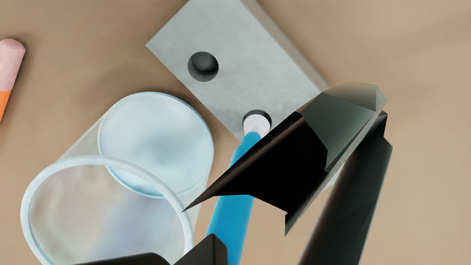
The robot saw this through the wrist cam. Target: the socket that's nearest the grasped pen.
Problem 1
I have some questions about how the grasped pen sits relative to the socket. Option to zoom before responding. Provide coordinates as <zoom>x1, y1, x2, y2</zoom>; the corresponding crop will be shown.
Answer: <zoom>190, 80, 290, 180</zoom>
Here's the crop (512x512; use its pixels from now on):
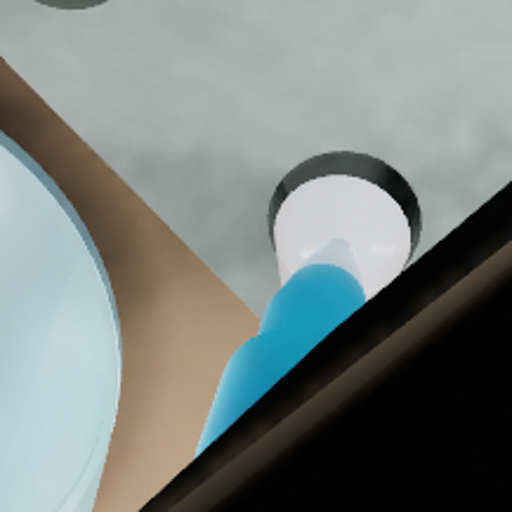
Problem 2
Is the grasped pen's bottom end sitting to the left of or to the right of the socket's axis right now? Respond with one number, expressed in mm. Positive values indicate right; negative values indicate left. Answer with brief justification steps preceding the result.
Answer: Leading end at [344, 228], socket at [344, 222]
Gap along the axis ≈ 2.2 mm
Pushed straight in, it lands at [345, 220]
Its miss has a component of 0.9 px right
Scale that way ≈ 9.04 px/mm
Offset = 0.9 / 9.04 = 0.1 mm
Final answer: 0.1
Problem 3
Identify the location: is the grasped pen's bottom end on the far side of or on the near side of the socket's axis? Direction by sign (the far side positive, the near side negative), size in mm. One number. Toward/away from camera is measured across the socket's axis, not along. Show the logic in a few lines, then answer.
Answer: Leading end at [344, 228], socket at [344, 222]
Gap along the axis ≈ 2.2 mm
Pushed straight in, it lands at [345, 220]
Its miss has a component of 2.2 px to the near side
Scale that way ≈ 8.24 px/mm
Offset = 2.2 / 8.24 = 0.3 mm
Final answer: -0.3
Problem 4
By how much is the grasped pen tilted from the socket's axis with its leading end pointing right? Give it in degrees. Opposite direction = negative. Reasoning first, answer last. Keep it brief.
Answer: Leading end at [344, 228]
20 mm back along its center line: [319, 318]
If it were straight, that would be at [334, 309]
The difference has a component of 14.0 px left
At about 9.82 px/mm, that's 14.0 / 9.82 = 1.4 mm
Its rear end leans asin(1.4 / 20) = 4° that way, so its leading end points right
Final answer: 4
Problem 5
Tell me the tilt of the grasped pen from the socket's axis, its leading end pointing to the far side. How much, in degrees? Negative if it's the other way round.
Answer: -4
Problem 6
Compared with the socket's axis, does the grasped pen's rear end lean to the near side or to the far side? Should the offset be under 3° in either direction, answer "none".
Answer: Far side
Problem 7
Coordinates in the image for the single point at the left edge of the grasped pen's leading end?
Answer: [281, 218]
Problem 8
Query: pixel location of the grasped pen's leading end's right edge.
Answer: [407, 238]
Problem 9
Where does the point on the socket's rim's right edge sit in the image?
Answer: [421, 232]
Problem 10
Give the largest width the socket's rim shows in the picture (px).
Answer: 154 px
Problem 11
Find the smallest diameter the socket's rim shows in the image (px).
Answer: 139 px
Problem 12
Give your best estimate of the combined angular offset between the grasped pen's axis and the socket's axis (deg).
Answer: 6°
